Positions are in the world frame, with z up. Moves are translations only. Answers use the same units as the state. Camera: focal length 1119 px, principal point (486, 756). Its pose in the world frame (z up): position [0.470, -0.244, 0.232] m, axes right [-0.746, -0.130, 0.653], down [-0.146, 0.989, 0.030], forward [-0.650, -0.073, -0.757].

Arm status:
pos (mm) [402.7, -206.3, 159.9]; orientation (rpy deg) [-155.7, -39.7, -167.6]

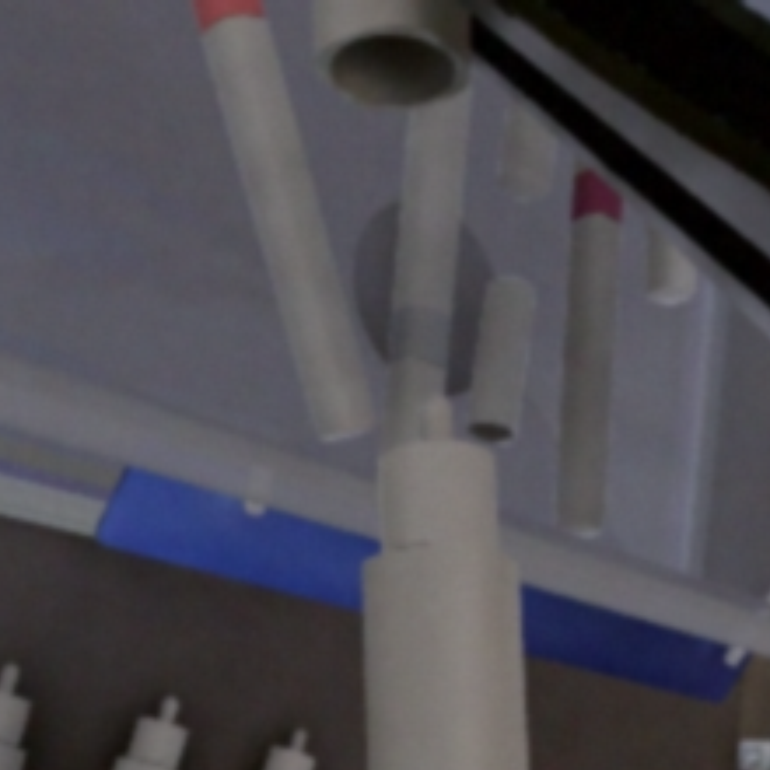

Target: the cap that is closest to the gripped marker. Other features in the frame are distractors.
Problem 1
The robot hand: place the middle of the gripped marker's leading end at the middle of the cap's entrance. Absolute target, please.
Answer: [410.2, -233.7, 157.5]
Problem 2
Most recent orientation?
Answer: [-155.7, -39.7, -167.6]
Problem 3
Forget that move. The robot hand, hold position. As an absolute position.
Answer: [402.7, -206.3, 159.9]
